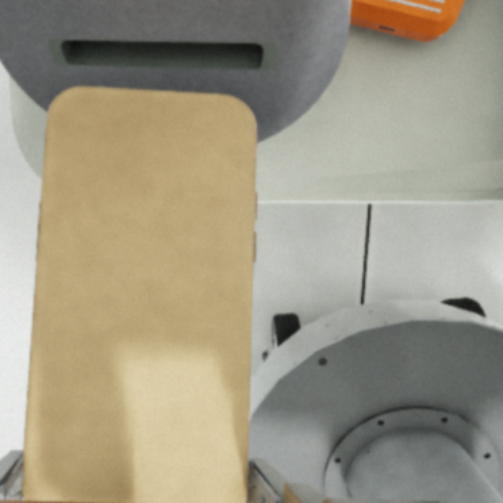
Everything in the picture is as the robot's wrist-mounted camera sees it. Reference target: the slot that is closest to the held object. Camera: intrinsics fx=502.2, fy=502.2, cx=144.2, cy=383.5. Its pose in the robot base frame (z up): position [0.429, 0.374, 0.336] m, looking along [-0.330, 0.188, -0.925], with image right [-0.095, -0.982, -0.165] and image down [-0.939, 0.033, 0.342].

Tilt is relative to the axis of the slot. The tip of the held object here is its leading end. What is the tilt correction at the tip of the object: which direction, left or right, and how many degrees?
Right, 5°

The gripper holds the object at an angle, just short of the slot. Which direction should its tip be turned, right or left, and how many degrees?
Right, 5 degrees

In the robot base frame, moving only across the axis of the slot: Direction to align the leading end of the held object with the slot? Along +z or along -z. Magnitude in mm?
3.8 mm -z

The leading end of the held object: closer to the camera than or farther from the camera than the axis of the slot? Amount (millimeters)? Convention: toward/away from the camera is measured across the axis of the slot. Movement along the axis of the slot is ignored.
4.3 mm closer

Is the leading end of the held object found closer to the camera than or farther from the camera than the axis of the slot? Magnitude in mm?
4.3 mm closer

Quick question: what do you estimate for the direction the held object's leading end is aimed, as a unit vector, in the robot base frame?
[0.90, -0.06, -0.44]

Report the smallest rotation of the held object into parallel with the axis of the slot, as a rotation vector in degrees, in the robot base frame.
[-2, 3, -4]

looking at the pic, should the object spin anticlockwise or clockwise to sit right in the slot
anticlockwise

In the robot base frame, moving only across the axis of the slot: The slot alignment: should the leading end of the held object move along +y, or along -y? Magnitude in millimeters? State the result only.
0.8 mm +y

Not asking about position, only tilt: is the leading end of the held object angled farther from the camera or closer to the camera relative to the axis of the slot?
closer

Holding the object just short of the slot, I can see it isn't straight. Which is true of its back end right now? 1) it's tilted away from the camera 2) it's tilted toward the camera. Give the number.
1
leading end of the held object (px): (153, 96)
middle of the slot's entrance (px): (160, 54)
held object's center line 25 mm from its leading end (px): (150, 161)
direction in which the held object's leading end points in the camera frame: [0.05, -0.99, 0.10]
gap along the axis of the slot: 20.7 mm
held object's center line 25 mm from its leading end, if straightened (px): (144, 159)
